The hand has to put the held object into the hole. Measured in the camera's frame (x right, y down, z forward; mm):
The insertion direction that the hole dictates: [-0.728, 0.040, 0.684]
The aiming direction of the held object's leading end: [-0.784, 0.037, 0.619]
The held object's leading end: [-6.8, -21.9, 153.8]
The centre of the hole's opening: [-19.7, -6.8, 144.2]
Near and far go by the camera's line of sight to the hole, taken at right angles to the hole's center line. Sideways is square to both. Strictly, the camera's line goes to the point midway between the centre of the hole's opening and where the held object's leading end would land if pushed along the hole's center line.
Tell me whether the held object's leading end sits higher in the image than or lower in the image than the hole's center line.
higher
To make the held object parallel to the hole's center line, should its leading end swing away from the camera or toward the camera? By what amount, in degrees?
away, 5 degrees
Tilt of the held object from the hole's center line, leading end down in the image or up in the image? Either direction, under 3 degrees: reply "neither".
neither
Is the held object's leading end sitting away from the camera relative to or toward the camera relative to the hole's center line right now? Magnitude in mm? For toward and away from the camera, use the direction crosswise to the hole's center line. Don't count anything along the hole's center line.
away, 18 mm
